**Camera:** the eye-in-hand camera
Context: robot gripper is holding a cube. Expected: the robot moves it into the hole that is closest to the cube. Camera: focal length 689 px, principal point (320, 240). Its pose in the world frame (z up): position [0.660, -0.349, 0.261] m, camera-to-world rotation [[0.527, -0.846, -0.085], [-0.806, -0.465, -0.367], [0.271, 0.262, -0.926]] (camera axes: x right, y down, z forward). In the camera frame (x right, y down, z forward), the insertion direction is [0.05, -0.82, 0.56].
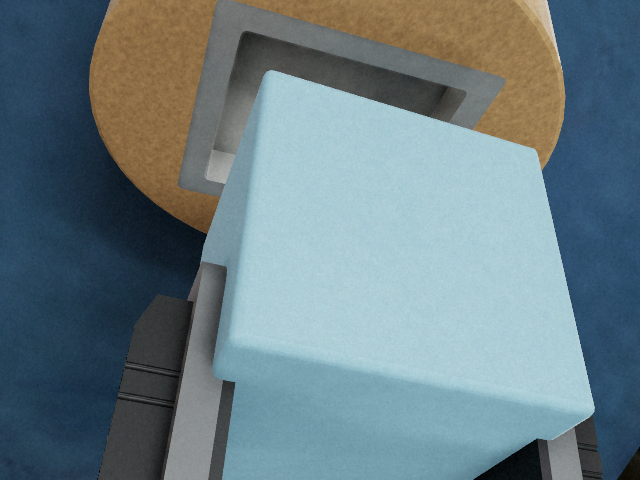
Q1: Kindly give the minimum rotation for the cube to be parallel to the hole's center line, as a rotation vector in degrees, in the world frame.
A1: [2, -4, 1]

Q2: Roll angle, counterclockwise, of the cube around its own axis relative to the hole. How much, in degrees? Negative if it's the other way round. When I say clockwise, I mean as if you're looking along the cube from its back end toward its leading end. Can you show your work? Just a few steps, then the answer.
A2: Across its leading end, its midline runs from (230, 167) to (470, 230)
Matched to the hole, that would run from (229, 170) to (472, 228)
So it's rolled about 2° clockwise
=> -2

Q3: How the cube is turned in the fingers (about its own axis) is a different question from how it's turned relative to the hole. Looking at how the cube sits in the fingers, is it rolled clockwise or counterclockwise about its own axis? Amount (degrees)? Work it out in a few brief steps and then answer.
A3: Across its leading end, its midline runs from (230, 167) to (470, 230)
Square in the fingers, that would run from (230, 167) to (470, 230)
So it's rolled about 0°
=> 0°

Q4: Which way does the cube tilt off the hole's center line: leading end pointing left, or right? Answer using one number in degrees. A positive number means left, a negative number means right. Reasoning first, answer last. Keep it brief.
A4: Leading end at (355, 200)
30 mm back along its center line: (354, 334)
If it were straight, that would be at (351, 340)
The difference has a component of 2.2 px right
At about 5.94 px/mm, that's 2.2 / 5.94 = 0.4 mm
Its back end leans asin(0.4 / 30) = 1° that way, so its leading end points left
=> +1

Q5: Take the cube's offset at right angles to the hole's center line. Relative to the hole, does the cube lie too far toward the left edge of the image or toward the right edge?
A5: It lies too far toward the right edge.

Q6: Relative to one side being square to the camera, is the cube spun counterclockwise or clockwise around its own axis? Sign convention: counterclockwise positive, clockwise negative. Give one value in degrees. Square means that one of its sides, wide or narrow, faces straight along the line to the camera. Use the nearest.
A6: -21

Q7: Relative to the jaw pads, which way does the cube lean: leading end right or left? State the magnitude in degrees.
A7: 0°

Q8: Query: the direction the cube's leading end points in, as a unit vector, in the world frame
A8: [0.63, 0.11, -0.77]

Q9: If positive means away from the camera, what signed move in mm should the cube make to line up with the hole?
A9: +17.0 mm

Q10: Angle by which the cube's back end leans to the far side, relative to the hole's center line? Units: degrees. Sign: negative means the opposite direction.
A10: -4
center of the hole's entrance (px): (324, 139)
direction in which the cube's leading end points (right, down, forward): [0.04, -0.78, 0.62]

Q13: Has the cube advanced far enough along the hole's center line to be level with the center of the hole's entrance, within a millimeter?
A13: no
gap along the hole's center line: 31.4 mm
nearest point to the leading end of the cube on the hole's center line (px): (317, 247)
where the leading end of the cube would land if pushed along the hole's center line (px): (358, 87)
